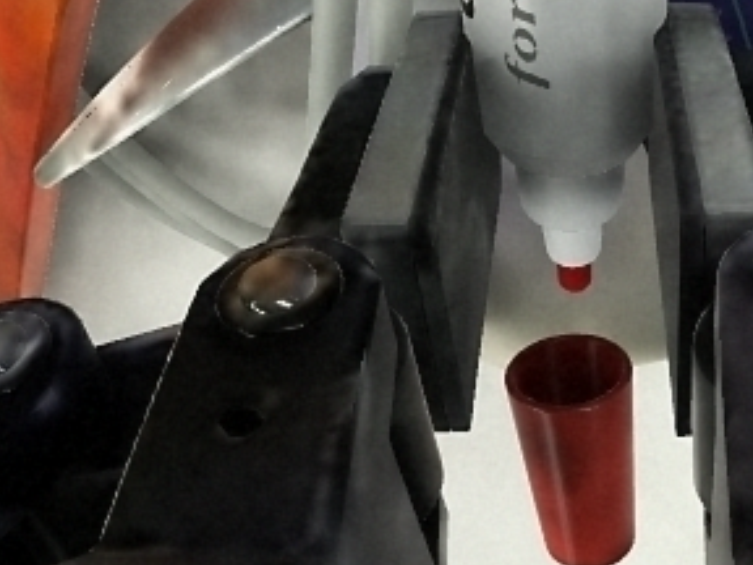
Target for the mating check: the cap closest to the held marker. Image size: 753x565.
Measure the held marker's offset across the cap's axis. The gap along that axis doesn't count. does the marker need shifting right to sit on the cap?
no

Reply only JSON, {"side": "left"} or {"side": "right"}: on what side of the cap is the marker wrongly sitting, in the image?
{"side": "right"}

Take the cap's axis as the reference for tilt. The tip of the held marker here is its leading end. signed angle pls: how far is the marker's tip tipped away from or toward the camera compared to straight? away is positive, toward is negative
+15°

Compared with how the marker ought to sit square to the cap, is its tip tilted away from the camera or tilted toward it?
Away from the camera

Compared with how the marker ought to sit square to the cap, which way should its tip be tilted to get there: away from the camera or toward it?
Toward it

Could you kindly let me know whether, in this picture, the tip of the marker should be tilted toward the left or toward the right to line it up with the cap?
The tip should be tilted toward the right.

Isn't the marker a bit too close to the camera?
No

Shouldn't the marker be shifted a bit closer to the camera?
Yes

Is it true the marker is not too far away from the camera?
No
